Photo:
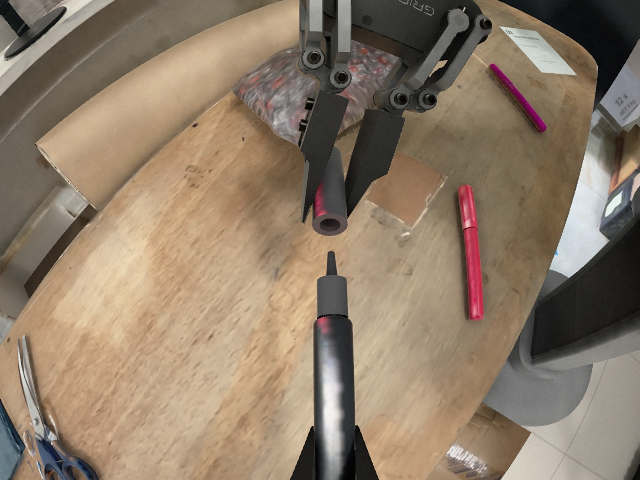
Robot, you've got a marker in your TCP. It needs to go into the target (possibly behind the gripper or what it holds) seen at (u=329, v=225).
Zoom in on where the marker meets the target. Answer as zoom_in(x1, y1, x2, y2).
zoom_in(250, 170, 420, 340)
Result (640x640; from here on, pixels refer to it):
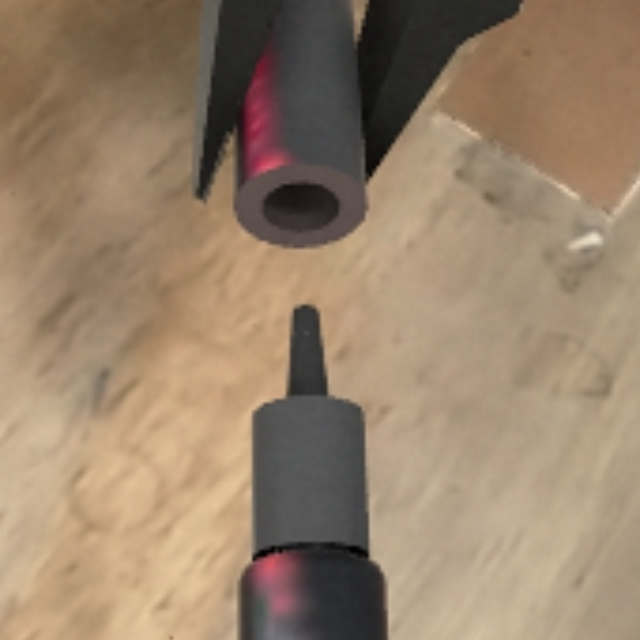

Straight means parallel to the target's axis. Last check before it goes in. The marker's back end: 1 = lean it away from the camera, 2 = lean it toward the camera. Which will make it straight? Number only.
2

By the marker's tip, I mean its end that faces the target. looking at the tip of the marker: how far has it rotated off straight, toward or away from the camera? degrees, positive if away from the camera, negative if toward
-8°

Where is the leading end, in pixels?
(305, 309)

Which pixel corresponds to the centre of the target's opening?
(300, 207)

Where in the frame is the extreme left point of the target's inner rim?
(260, 208)

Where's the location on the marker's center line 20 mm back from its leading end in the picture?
(309, 487)

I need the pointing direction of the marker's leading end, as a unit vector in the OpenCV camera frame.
[-0.01, -0.88, 0.48]

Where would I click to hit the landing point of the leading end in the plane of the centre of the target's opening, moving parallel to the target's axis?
(302, 207)

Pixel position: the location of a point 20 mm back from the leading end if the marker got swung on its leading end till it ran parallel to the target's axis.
(309, 477)

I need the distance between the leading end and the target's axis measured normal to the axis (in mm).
0.2
